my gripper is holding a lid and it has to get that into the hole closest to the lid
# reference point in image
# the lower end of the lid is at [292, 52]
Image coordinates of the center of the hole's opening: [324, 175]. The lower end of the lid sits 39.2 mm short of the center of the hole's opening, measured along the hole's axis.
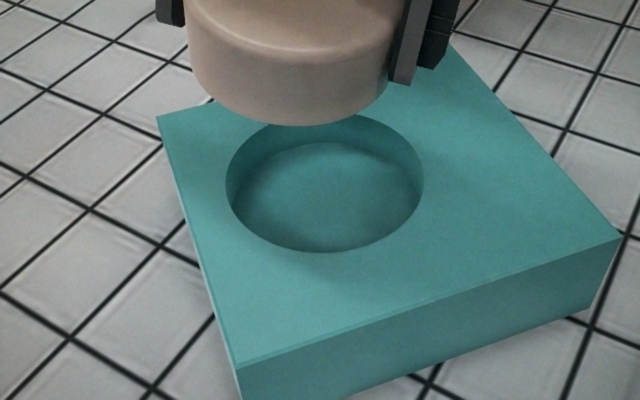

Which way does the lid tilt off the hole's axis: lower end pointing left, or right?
Left

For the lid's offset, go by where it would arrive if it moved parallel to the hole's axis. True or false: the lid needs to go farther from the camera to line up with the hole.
False

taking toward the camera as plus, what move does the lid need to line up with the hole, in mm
+15.5 mm

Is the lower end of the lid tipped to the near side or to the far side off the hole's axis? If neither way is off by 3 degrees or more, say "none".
Far side

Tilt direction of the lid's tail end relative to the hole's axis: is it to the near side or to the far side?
Near side
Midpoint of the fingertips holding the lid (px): [290, 41]
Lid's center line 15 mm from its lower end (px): [295, 12]
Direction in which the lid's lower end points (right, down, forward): [-0.08, 0.60, 0.79]
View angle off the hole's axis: 45 degrees
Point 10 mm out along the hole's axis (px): [323, 153]
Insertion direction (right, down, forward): [0.03, 0.68, 0.73]
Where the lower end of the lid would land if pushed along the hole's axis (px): [299, 145]
